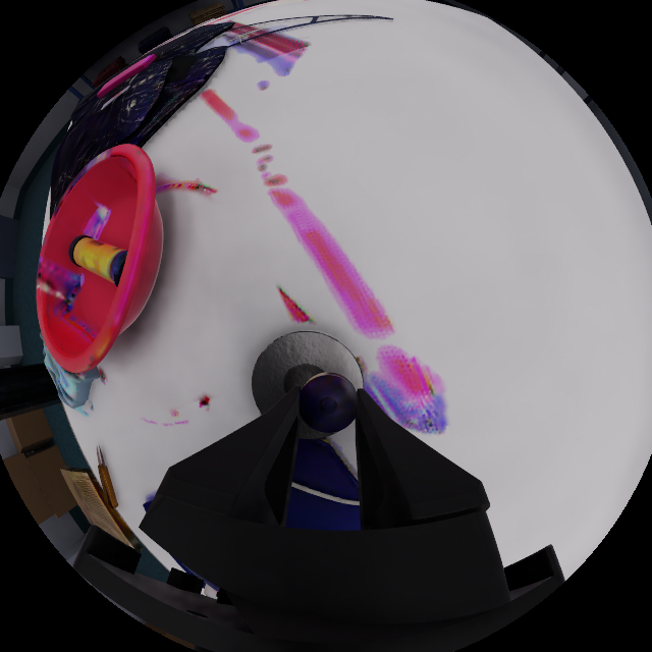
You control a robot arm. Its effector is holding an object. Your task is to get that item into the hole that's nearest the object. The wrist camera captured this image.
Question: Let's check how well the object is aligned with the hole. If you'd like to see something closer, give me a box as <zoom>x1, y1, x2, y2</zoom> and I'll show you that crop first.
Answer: <zoom>230, 320, 390, 480</zoom>
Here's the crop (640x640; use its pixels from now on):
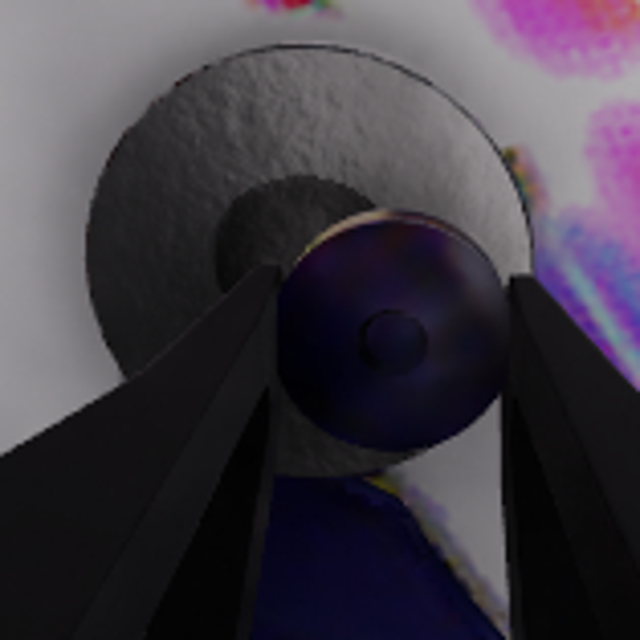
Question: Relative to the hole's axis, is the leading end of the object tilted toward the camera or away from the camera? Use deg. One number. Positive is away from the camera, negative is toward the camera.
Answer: 3
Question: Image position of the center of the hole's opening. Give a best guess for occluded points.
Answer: [304, 275]
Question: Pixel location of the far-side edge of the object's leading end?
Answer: [367, 416]
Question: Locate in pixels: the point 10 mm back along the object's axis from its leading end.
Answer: [392, 339]
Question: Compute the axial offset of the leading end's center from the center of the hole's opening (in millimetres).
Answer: 14.7 mm
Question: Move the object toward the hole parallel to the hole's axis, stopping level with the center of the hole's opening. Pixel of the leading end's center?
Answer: [397, 284]
